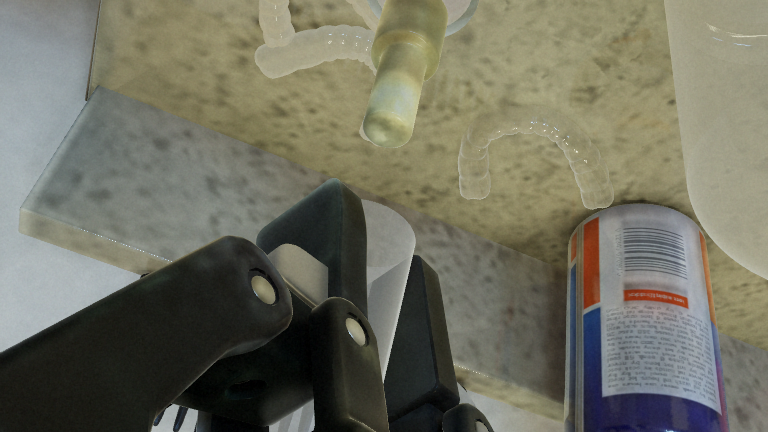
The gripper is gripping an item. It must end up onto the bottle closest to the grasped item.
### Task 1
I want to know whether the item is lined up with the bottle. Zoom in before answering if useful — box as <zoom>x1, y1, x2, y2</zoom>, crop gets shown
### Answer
<zoom>210, 30, 500, 320</zoom>
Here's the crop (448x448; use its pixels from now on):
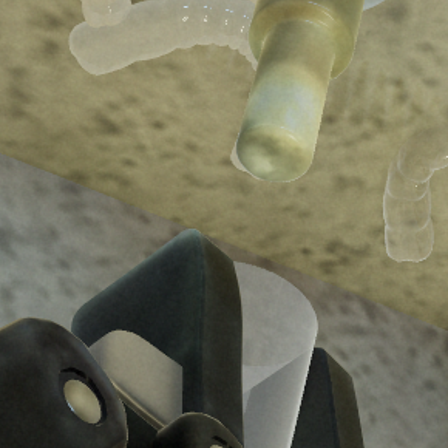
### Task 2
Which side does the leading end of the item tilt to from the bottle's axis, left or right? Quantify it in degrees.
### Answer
right, 1.0°
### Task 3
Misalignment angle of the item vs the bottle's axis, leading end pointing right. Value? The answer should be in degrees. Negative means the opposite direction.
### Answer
1.0
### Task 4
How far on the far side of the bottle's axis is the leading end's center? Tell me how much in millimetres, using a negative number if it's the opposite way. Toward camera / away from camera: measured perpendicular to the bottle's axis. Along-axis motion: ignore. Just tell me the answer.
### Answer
-4.3
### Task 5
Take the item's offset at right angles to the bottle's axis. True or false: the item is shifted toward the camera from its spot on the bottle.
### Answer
True
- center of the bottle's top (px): x=272, y=157
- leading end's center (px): x=238, y=315
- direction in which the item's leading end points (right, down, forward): [0.18, -0.74, 0.65]
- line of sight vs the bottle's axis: 43.1°
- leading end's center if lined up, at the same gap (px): x=230, y=334
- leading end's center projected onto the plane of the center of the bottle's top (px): x=280, y=137
